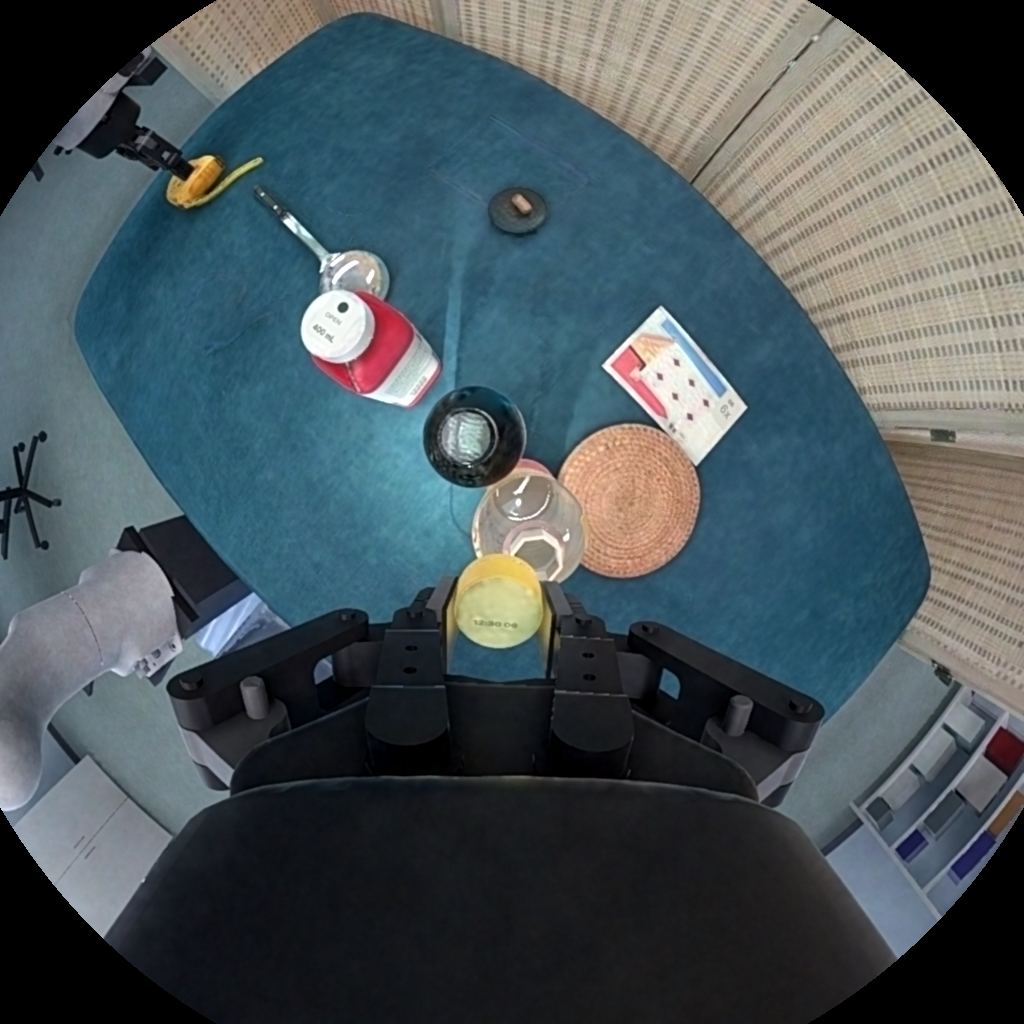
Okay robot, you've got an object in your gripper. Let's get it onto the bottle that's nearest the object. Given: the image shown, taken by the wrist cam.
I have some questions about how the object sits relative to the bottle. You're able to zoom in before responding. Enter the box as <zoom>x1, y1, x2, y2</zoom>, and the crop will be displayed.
<zoom>380, 480, 610, 710</zoom>
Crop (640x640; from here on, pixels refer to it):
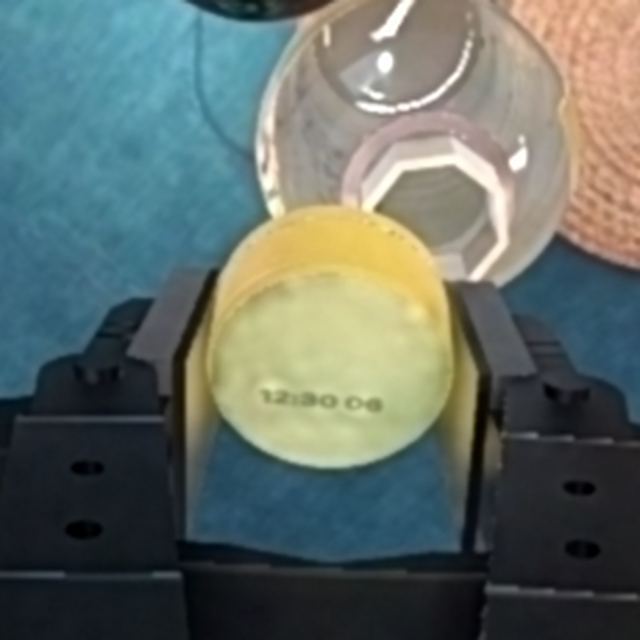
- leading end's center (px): x=332, y=304
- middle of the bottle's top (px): x=435, y=226
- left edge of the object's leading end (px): x=221, y=311
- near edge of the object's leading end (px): x=320, y=204
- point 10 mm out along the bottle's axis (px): x=439, y=246
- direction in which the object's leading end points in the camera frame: [-0.01, -0.36, 0.93]
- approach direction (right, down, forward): [-0.01, -0.19, 0.98]
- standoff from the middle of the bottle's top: 36.4 mm
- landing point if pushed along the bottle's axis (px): x=336, y=222
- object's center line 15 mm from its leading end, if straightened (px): x=330, y=349

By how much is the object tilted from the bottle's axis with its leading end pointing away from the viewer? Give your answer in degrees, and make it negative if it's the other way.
-10

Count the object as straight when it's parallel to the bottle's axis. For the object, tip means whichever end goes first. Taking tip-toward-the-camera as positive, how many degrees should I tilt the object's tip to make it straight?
-10 degrees

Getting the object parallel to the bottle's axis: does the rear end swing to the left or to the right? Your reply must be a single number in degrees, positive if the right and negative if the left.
1

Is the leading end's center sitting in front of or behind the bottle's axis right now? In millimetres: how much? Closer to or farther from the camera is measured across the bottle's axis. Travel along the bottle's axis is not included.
in front, 2.3 mm

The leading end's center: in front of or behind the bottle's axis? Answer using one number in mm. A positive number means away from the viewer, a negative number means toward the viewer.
-2.3
